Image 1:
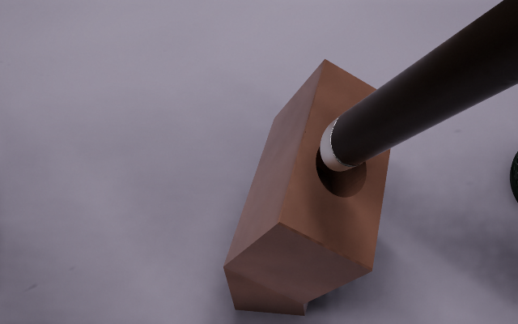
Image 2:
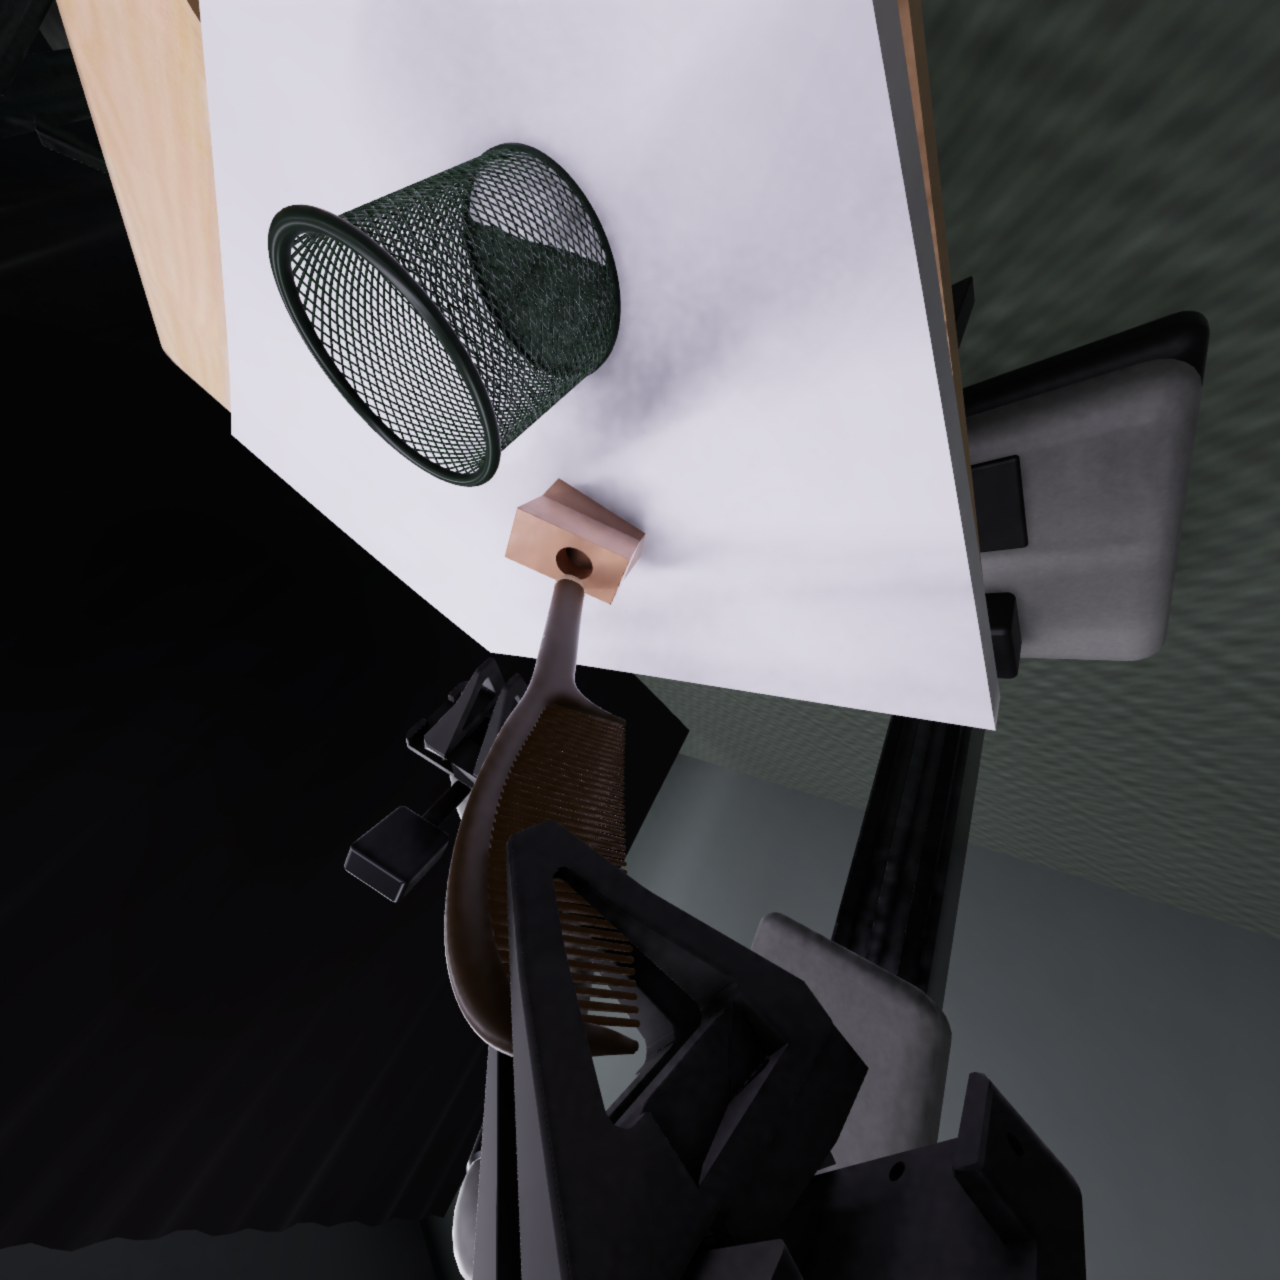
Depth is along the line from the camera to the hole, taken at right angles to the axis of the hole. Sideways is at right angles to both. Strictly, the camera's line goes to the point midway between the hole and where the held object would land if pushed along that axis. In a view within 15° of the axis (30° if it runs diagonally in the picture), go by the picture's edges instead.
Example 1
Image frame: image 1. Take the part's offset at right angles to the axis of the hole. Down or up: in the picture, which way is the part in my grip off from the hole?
up

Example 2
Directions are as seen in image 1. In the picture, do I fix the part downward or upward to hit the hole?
Fix it downward in the picture.

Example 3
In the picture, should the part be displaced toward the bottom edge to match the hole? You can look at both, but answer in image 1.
Yes

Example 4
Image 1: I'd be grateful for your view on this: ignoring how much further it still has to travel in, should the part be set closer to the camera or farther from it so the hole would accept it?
farther

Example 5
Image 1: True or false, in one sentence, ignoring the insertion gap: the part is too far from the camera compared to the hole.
False, it is not too far from the camera.

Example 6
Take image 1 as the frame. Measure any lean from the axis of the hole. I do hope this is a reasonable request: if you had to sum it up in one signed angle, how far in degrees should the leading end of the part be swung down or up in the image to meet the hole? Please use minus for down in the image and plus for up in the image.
-6°

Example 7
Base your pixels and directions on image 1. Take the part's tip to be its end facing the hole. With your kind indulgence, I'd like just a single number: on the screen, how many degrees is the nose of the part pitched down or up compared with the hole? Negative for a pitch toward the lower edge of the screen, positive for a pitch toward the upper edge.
+6°

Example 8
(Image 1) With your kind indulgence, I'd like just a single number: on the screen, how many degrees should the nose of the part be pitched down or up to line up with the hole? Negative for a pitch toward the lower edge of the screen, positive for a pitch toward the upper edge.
-6°

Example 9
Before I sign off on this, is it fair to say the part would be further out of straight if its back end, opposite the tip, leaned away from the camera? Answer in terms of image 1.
No

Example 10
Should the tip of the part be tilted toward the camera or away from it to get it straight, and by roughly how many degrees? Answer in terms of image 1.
Toward the camera, 11°

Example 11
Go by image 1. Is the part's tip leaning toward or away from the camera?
It's leaning away from the camera.
